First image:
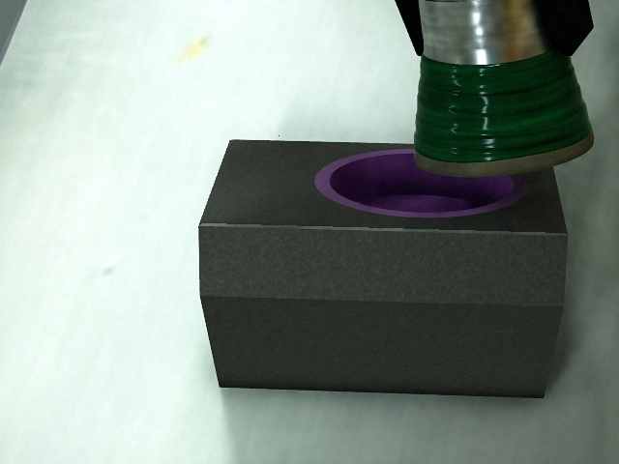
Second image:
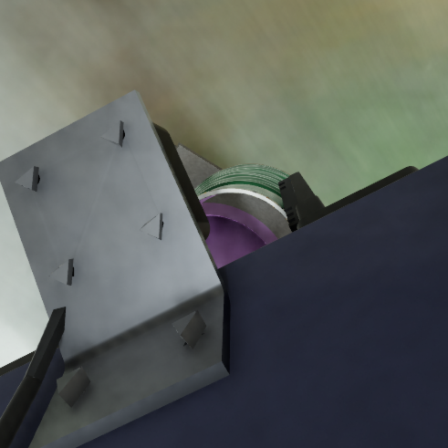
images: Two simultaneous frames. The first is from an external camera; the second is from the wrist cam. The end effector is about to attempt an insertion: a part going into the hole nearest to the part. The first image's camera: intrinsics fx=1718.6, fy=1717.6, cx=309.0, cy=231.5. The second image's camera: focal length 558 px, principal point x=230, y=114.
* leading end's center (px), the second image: x=251, y=241
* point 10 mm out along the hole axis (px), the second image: x=204, y=295

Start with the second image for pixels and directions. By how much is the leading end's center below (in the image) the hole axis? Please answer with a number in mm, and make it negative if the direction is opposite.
-19.9

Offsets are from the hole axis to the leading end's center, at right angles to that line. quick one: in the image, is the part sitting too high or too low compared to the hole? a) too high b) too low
a
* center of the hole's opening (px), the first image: x=421, y=181
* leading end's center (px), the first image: x=503, y=151
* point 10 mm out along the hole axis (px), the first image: x=421, y=152
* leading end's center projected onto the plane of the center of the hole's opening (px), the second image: x=251, y=240
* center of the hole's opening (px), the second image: x=206, y=292

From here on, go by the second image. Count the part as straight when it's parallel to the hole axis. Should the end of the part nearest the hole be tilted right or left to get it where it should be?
left

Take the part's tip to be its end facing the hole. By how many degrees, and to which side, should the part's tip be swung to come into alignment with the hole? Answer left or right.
6 degrees, left
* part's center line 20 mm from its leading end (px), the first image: x=497, y=90
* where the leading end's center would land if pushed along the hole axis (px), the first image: x=502, y=187
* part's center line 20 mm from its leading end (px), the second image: x=245, y=248

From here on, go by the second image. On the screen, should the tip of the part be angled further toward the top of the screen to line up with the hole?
No

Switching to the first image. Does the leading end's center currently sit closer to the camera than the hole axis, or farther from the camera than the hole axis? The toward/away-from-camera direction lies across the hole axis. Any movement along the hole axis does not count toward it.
closer
